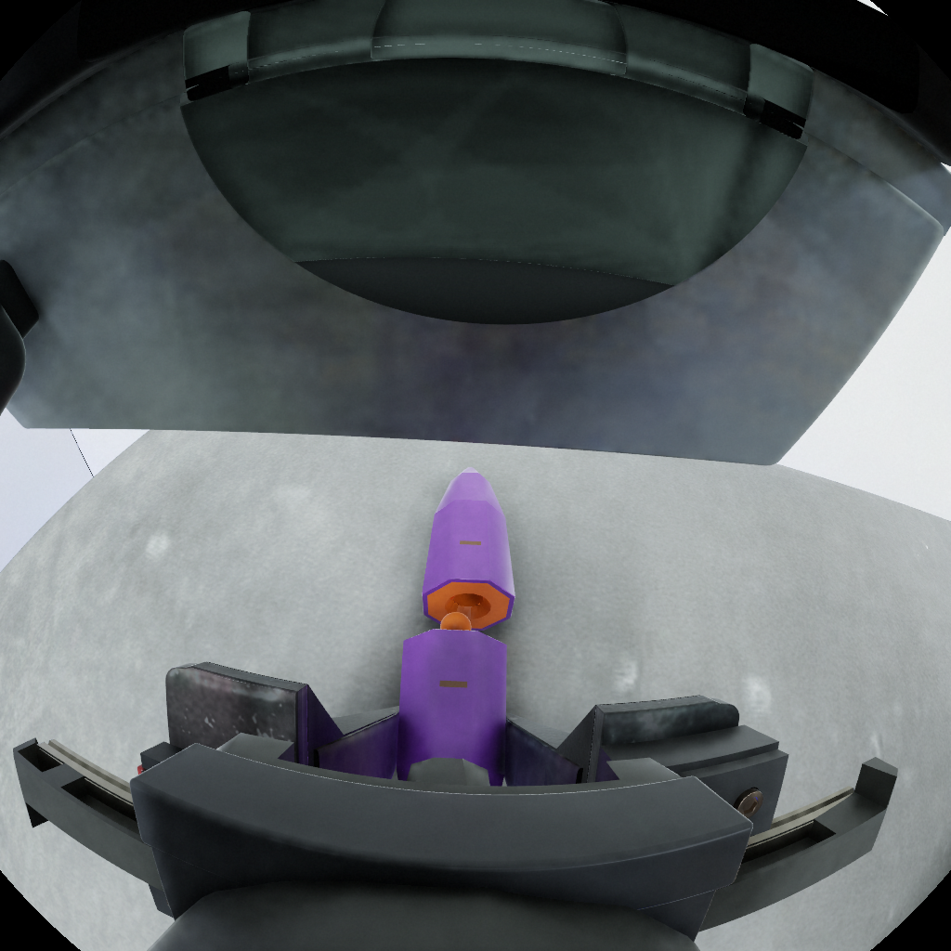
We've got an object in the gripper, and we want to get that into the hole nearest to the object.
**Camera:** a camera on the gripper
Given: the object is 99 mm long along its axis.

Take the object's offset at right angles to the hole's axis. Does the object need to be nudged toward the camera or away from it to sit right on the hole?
Away from it
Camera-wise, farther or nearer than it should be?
Nearer
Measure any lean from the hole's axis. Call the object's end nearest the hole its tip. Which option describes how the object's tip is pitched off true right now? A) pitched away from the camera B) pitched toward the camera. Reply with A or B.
B
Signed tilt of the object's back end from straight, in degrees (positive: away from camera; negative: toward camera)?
+4°
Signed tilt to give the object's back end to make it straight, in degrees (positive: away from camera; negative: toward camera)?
-4°
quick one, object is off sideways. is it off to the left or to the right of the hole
to the left
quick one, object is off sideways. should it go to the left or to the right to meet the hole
to the right
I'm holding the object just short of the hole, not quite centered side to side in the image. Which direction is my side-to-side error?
Leftward.
